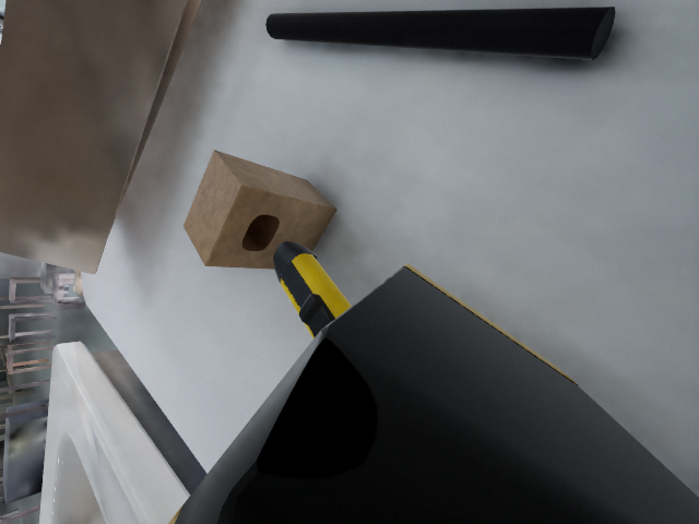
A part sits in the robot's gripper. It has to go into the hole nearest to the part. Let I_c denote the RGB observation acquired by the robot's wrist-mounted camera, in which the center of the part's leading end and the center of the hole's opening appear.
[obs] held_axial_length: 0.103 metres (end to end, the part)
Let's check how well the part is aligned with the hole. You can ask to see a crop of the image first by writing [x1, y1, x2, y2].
[190, 160, 380, 350]
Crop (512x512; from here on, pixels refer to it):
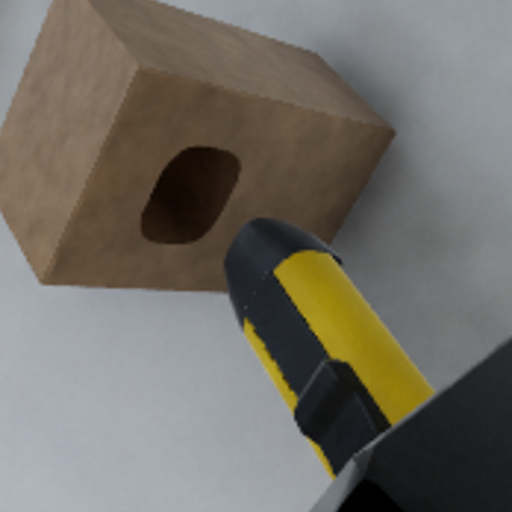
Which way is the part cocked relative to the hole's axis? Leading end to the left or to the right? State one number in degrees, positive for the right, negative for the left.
+3
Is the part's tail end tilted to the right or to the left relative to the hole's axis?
Left
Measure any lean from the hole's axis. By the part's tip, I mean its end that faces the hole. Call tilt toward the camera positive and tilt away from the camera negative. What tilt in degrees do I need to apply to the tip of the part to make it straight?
+2°
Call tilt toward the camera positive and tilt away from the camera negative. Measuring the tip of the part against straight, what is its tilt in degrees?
-2°
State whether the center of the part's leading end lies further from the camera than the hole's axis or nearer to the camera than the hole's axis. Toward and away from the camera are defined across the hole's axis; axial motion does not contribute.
Further
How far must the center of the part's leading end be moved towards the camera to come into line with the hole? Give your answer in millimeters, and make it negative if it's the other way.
+1.4
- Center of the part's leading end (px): [256, 244]
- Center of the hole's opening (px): [190, 197]
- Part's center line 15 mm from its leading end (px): [310, 324]
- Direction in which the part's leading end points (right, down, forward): [-0.53, -0.64, 0.56]
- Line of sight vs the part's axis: 48°
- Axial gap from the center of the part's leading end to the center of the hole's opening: 11.8 mm
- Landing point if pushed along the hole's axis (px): [214, 189]
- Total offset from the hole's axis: 3.3 mm
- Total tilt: 3°
